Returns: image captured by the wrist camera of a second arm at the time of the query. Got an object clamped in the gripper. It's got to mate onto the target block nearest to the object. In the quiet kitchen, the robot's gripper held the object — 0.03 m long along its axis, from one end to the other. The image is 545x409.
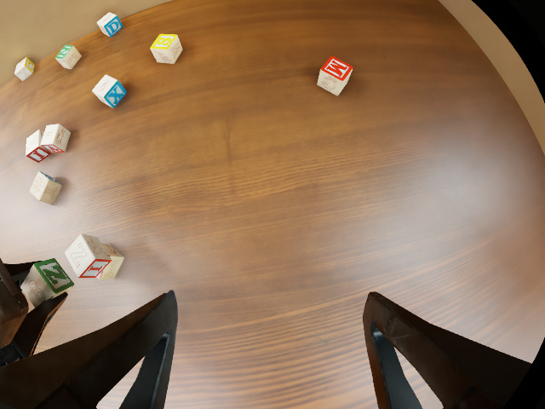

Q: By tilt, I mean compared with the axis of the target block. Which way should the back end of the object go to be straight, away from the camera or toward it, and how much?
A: Away from the camera, 7 degrees.
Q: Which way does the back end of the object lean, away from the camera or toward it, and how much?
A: Toward the camera, 7 degrees.
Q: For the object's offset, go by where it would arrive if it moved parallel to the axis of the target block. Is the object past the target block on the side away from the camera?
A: Yes
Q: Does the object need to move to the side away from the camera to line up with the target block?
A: No
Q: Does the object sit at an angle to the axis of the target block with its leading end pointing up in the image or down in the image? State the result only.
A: up
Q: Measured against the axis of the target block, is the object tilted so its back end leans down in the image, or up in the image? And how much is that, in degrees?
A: 12 degrees down
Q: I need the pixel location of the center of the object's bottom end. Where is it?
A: (57, 281)
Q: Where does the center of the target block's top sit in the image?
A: (78, 255)
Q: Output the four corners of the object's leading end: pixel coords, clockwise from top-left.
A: (54, 257), (75, 284), (60, 304), (40, 278)
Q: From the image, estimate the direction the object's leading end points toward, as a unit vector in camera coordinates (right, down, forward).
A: [-0.13, 0.01, 0.99]
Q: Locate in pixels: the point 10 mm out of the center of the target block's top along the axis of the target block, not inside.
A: (72, 255)
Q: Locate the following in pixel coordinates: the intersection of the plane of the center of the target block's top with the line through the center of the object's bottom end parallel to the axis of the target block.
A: (73, 281)
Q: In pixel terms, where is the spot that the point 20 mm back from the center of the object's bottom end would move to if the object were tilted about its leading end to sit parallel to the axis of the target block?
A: (41, 281)
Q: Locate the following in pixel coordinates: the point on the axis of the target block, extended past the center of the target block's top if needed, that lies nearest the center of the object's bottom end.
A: (62, 254)
